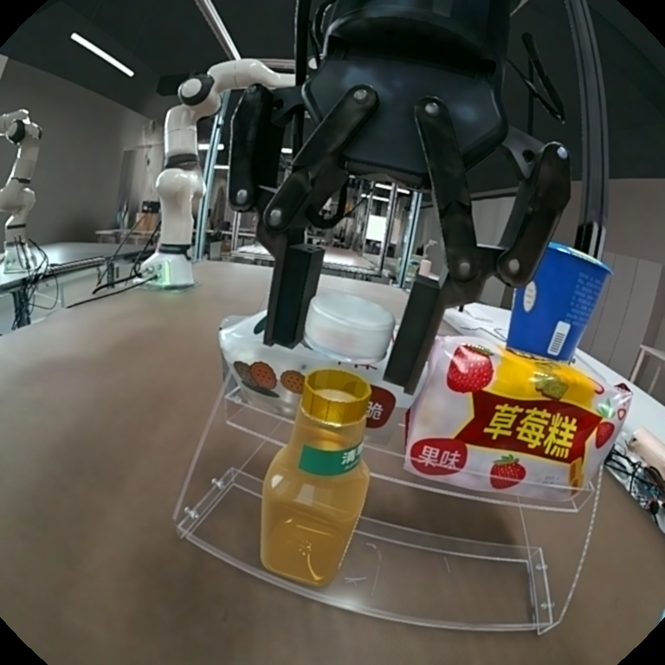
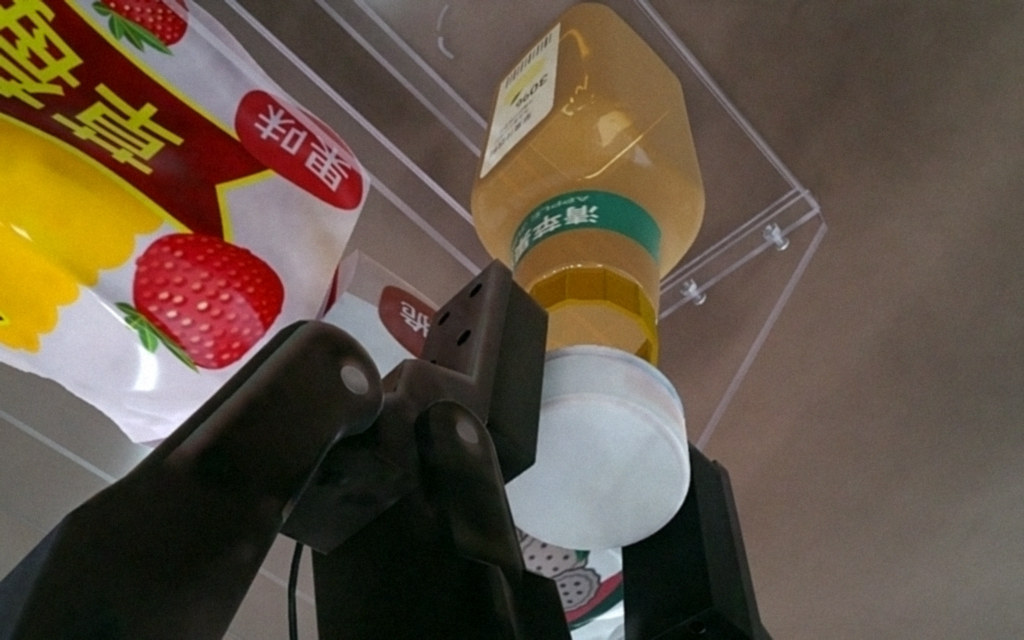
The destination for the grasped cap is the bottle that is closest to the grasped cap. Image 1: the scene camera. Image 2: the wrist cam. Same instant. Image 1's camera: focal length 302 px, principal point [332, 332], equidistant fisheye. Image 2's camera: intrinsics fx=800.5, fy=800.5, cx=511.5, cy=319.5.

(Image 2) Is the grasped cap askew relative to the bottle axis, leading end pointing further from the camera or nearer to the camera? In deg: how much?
Further, 5.7°

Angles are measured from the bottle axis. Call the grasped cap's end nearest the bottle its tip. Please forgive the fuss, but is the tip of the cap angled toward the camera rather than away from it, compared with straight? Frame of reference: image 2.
No

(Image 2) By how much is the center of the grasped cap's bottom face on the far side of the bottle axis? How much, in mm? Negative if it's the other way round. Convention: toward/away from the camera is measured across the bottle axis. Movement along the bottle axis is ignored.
-0.3

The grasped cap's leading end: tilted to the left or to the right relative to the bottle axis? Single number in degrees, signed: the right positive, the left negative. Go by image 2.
0.3

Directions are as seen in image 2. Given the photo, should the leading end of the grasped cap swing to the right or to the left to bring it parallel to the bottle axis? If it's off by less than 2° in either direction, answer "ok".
ok
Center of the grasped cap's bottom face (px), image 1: [345, 342]
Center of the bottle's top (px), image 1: [338, 383]
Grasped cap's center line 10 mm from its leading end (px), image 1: [350, 322]
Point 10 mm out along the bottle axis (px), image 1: [341, 365]
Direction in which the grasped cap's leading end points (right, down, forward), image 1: [-0.21, 0.89, 0.39]
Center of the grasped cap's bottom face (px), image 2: [587, 424]
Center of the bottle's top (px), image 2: [585, 357]
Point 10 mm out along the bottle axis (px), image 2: [585, 387]
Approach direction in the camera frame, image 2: [0.08, -0.59, 0.80]
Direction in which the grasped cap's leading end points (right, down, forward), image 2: [0.09, -0.51, 0.85]
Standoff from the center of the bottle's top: 21.8 mm
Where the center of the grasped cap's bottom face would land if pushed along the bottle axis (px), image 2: [587, 357]
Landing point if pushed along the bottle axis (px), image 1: [337, 384]
